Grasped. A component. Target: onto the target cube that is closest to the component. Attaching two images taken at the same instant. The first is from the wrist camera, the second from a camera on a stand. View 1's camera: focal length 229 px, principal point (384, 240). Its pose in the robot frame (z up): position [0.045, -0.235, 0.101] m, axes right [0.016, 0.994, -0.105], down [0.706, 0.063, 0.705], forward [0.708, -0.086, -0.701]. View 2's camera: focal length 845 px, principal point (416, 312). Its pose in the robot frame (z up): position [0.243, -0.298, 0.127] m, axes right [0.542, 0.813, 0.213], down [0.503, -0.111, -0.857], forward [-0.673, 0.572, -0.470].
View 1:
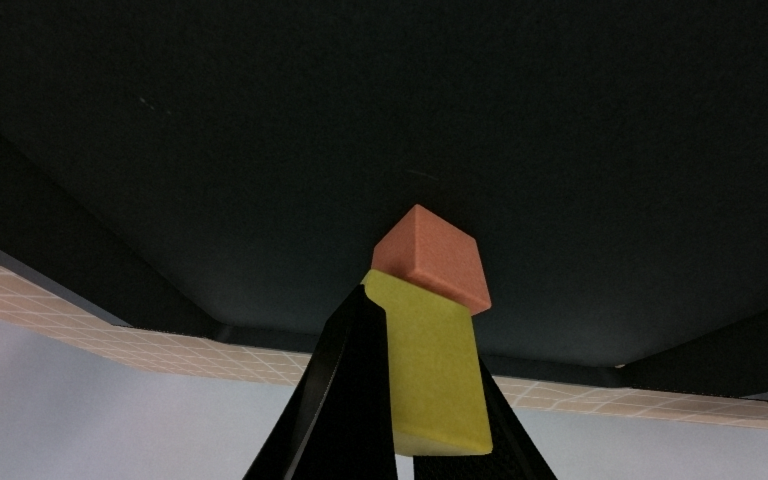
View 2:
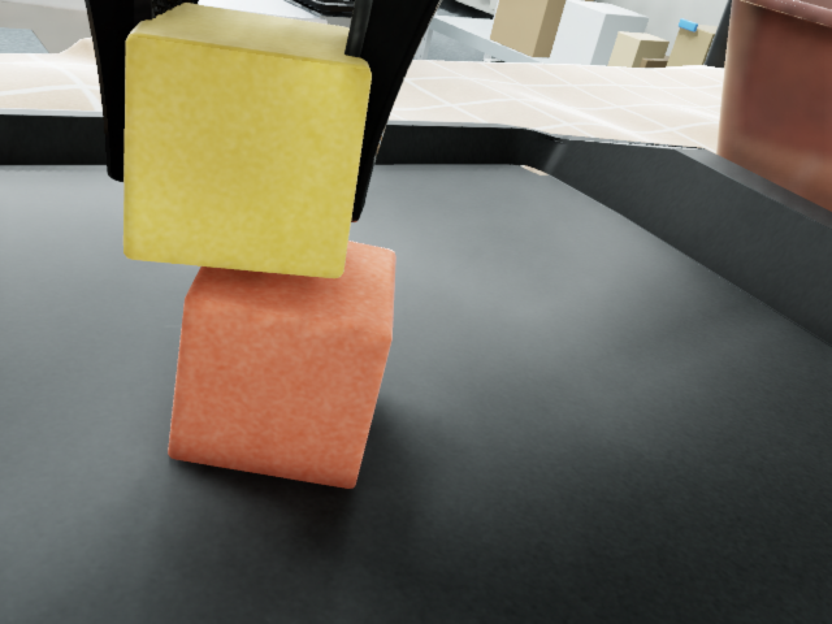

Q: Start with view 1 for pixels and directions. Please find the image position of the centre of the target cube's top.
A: (424, 309)
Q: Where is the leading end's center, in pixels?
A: (397, 311)
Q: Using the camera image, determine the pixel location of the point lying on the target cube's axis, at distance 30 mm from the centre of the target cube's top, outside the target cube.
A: (425, 405)
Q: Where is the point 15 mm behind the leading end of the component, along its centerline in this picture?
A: (392, 356)
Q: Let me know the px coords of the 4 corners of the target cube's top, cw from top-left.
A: (362, 309), (416, 269), (493, 308), (428, 336)
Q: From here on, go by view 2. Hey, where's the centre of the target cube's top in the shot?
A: (302, 268)
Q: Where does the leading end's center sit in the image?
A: (240, 230)
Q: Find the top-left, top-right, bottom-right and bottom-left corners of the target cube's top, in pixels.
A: (225, 212), (397, 247), (393, 333), (183, 294)
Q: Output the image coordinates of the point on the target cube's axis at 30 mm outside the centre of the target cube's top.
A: (329, 107)
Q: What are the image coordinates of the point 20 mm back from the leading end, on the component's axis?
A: (249, 119)
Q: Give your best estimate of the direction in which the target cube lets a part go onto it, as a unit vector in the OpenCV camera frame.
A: [-0.21, 0.86, 0.47]
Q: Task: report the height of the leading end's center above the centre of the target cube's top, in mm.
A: 5.1
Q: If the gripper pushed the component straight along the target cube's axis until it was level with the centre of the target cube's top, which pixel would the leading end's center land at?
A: (236, 256)
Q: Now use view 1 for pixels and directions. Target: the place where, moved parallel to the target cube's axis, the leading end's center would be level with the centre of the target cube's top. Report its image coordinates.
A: (398, 298)
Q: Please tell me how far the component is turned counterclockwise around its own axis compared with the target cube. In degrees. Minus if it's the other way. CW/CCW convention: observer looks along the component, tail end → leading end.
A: 8
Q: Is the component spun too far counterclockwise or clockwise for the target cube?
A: Counterclockwise
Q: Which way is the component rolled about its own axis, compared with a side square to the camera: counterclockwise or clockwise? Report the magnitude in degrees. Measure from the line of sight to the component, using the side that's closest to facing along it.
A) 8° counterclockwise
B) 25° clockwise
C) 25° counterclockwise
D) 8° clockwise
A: B
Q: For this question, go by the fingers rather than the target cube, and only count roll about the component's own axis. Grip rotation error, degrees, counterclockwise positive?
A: +9°
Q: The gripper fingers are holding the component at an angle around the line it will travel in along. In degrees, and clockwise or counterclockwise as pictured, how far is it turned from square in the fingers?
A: 9 degrees, counterclockwise
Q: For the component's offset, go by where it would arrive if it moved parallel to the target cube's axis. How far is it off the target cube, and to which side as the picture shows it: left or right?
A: 9.6 mm to the left
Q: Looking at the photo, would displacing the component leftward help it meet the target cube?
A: No
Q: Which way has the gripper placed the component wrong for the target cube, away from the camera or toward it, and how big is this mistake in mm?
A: Toward the camera, 6.7 mm.
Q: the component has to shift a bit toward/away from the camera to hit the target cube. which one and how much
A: away, 6.7 mm
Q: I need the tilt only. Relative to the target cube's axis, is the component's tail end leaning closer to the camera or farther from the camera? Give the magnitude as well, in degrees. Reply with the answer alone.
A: 3° closer
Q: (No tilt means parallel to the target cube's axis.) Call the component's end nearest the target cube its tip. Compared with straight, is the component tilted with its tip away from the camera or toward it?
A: It's tilted with its tip away from the camera.
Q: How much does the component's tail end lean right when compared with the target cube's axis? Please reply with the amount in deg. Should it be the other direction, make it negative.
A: -1
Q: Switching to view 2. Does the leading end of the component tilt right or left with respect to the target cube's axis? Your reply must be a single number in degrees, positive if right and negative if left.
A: 3
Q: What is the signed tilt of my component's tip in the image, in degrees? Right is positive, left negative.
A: 3°
